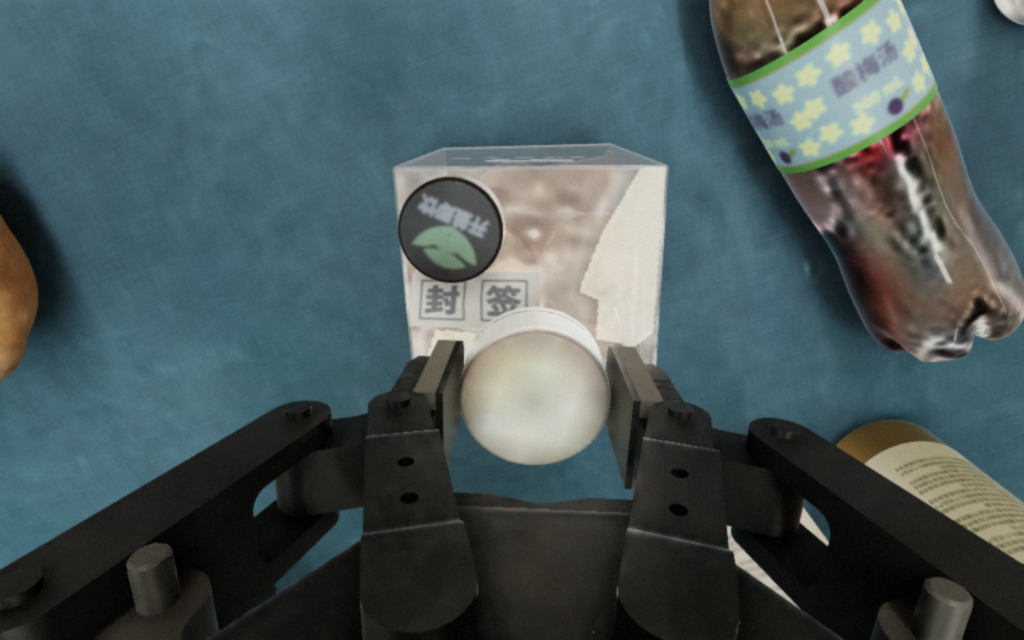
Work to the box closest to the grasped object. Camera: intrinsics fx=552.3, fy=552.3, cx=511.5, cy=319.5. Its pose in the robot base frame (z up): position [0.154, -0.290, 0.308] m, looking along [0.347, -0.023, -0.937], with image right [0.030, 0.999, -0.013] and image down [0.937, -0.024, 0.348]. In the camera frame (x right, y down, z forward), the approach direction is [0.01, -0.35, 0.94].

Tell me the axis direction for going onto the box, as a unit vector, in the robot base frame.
[0.00, 0.00, -1.00]

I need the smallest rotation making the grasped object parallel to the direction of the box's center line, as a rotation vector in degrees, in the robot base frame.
[0, 1, 0]

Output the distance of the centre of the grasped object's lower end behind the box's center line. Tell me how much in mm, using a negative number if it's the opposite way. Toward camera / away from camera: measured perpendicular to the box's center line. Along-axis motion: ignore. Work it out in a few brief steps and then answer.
Leading end at (533, 372), box at (532, 299)
Gap along the axis ≈ 18.3 mm
Pushed straight on, it lands at (532, 347)
Its miss has a component of 48.5 px away from the viewer
Scale that way ≈ 2.91 px/mm
Offset = 48.5 / 2.91 = 16.7 mm
Answer: 16.7

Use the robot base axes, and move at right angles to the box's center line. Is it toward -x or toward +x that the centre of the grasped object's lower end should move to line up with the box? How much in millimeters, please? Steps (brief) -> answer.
Move to the right ≈ 1.1 mm, along [-0.04, 1.00, 0.00]
Move away from the viewer ≈ -16.7 mm, along [1.00, 0.04, 0.00]
x: 1.1 × -0.04 + -16.7 × 1.0 = -16.7 mm
Answer: -x, 16.7 mm

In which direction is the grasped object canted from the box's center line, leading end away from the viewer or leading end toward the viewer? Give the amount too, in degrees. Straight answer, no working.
away, 1°

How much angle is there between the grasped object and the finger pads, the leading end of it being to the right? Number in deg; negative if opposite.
-1

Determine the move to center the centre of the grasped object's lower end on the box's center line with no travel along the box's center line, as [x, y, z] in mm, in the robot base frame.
[-16.7, 0.4, 0.0]
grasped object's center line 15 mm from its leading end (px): (534, 395)
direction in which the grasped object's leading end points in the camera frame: [0.02, -0.33, 0.94]
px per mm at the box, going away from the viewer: 3.0
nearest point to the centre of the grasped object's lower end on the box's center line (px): (534, 319)
